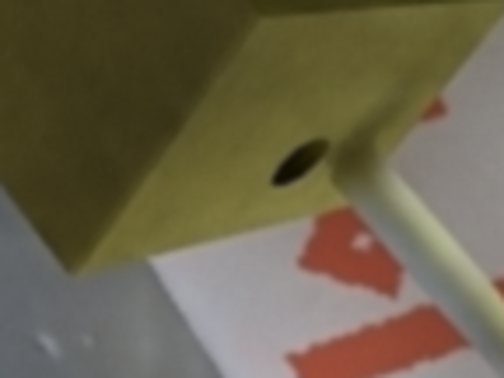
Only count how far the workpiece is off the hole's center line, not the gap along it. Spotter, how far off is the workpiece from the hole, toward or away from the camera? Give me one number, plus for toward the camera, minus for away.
-5 mm

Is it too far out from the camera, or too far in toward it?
Too far out from the camera, 5 mm.

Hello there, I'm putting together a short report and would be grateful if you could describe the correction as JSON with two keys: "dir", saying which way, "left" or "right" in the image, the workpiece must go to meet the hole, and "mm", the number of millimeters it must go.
{"dir": "left", "mm": 4}
